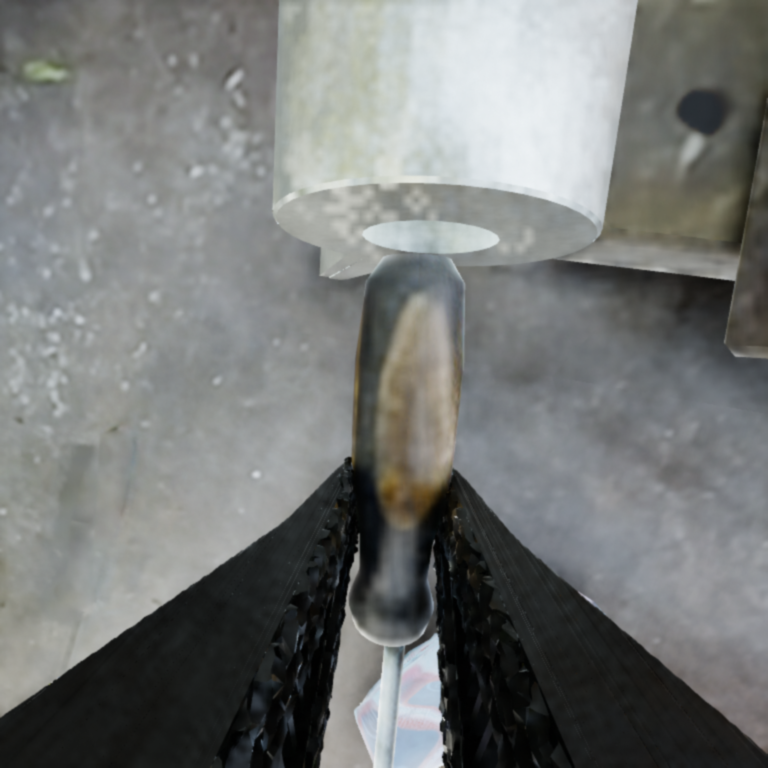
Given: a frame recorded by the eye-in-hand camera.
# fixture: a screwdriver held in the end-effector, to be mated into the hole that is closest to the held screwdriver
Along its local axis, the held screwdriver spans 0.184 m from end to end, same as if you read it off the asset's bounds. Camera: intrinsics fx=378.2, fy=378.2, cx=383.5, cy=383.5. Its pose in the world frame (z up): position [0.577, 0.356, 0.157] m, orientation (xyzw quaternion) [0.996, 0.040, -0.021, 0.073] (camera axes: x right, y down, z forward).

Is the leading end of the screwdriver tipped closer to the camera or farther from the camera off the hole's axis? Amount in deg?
0°

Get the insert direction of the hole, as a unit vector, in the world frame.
[0.00, 1.00, 0.00]

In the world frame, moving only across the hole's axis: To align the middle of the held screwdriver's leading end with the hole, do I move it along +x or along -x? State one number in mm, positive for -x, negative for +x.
-1.9

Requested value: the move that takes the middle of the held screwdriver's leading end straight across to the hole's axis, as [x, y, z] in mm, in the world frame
[1.9, 0.0, 6.4]

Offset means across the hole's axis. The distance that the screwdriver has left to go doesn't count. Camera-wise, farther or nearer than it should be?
Farther

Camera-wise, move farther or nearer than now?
Nearer

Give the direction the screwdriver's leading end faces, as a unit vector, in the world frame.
[-0.01, 1.00, 0.01]

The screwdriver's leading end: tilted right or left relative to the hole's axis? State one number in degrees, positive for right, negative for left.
0

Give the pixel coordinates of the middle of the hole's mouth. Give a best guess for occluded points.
x=429, y=239

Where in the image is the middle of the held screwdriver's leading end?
x=417, y=254

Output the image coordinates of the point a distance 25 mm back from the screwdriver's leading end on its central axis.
x=408, y=371

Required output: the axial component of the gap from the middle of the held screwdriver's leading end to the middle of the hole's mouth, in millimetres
1.7

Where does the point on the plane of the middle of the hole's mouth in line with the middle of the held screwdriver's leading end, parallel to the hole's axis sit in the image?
x=418, y=246
